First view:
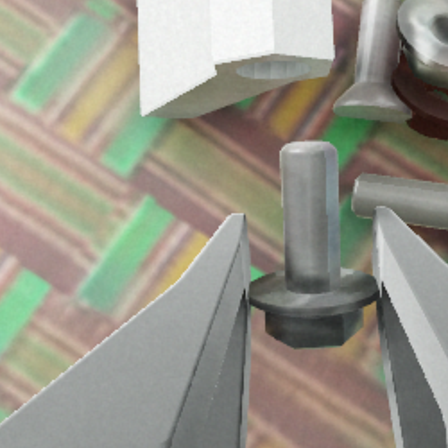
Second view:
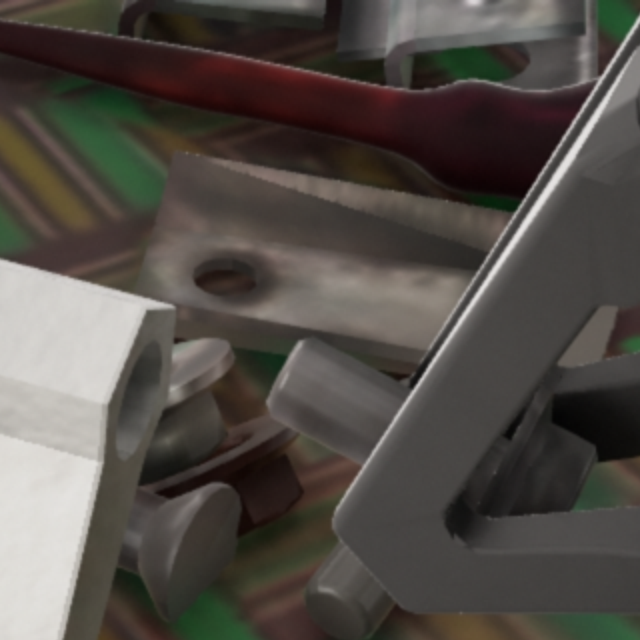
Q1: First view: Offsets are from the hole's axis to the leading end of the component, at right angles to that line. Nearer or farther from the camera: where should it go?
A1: farther
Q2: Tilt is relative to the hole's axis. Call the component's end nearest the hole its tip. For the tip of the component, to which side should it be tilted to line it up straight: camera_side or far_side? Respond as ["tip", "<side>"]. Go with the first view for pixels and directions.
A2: ["tip", "far_side"]
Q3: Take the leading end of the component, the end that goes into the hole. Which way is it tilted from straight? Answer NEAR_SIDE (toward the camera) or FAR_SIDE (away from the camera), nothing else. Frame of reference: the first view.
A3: NEAR_SIDE
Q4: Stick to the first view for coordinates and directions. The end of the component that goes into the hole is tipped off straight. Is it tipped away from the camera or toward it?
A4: toward
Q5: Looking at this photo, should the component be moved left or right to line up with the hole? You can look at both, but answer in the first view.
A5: It should be moved left.
